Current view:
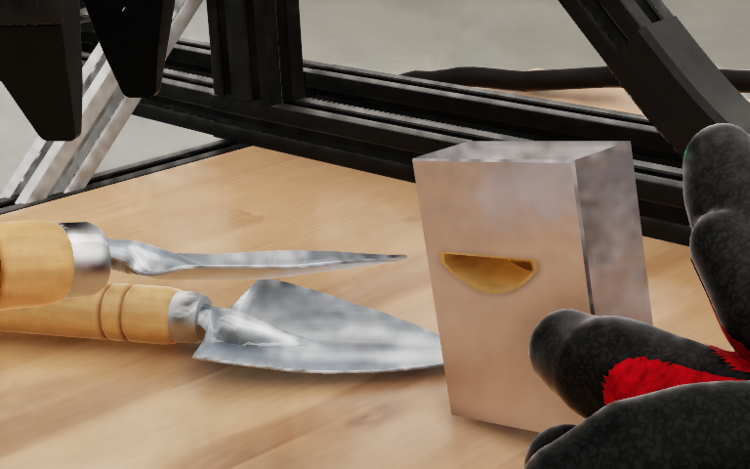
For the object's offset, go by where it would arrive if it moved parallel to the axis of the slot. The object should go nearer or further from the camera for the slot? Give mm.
Nearer, 4.7 mm.
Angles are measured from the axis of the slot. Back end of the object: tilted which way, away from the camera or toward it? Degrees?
Away from the camera, 1.7°
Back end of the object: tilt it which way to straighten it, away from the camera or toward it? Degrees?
Toward the camera, 1.7°
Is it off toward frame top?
Yes
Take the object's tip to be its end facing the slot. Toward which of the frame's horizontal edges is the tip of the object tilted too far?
Toward the bottom edge
